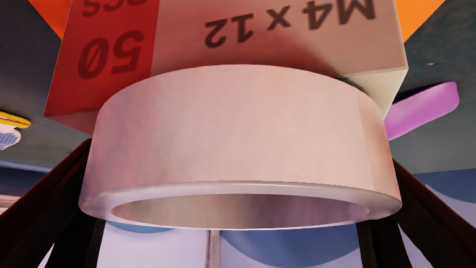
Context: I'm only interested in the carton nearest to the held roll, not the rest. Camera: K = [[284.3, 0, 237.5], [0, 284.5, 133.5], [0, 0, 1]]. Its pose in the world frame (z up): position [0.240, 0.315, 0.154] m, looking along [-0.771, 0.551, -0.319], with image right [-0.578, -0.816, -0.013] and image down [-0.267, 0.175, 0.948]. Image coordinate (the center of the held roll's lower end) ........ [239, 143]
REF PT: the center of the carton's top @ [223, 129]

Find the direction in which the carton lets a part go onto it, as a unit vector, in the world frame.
[0.00, 0.00, -1.00]
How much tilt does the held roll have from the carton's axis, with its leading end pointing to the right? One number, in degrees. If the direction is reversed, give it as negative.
-1
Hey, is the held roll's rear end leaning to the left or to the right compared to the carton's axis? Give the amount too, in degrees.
1° right
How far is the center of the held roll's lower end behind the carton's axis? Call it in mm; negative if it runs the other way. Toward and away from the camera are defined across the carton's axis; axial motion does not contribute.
-2.4
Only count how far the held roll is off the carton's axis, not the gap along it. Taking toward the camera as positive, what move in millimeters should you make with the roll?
-2.4 mm
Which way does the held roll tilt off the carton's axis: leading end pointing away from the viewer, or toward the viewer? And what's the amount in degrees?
5° away
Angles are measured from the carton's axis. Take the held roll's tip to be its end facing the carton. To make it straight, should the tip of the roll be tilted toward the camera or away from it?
The tip should be tilted 5° toward the camera.
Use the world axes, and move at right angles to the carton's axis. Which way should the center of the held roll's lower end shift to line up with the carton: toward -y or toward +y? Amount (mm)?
6.0 mm +y
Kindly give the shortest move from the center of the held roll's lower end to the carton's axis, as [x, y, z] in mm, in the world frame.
[1.5, 6.0, 0.0]
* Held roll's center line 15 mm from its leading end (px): [239, 188]
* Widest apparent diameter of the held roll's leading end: 284 px
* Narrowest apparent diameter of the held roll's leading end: 115 px
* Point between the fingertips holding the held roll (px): [239, 159]
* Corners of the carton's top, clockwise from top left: [39, 117], [412, 68], [375, 140], [140, 156]
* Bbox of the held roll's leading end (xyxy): [97, 62, 381, 177]
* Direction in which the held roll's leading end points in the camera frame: [0.00, -0.92, 0.40]
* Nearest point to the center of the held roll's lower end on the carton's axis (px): [222, 145]
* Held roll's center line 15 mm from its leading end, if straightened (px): [239, 189]
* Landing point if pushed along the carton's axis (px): [239, 127]
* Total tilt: 5°
